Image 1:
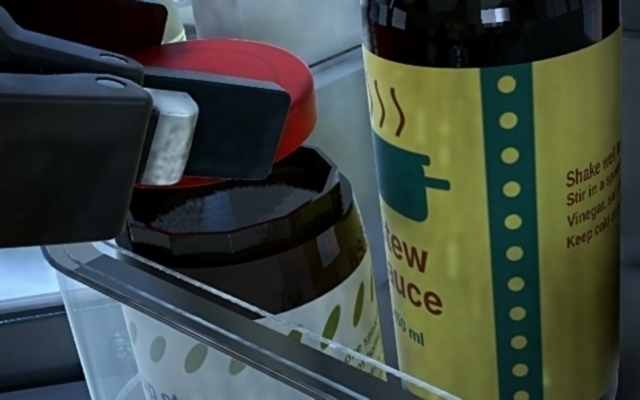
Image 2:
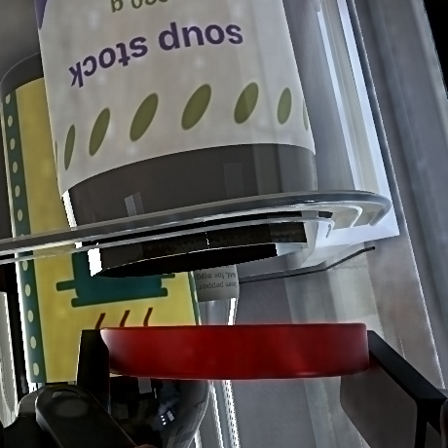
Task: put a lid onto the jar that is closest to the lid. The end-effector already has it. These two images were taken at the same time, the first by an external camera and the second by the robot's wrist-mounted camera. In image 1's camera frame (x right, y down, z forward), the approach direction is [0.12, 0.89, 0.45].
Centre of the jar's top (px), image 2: [198, 263]
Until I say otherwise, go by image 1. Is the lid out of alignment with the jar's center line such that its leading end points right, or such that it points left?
Left
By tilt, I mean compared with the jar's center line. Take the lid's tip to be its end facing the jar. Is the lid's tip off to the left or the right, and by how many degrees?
The left, 2°
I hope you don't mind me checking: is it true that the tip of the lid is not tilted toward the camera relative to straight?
Yes
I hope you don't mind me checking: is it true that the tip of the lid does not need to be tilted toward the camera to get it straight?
No
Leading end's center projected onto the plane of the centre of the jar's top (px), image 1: [204, 183]
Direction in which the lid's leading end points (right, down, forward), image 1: [0.07, 0.85, 0.52]
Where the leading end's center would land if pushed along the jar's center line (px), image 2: [216, 259]
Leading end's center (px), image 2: [226, 325]
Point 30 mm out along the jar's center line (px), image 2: [216, 379]
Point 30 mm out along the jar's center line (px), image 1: [208, 73]
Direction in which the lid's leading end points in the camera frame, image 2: [-0.02, -0.98, 0.20]
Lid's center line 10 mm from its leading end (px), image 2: [229, 366]
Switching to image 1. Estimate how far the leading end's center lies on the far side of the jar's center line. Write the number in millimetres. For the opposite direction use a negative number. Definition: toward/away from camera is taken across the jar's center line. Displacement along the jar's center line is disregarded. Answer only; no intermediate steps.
1.6
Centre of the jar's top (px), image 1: [228, 181]
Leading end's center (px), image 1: [192, 124]
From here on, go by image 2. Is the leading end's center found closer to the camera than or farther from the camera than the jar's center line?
Closer
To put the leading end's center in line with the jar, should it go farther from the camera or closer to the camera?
Farther
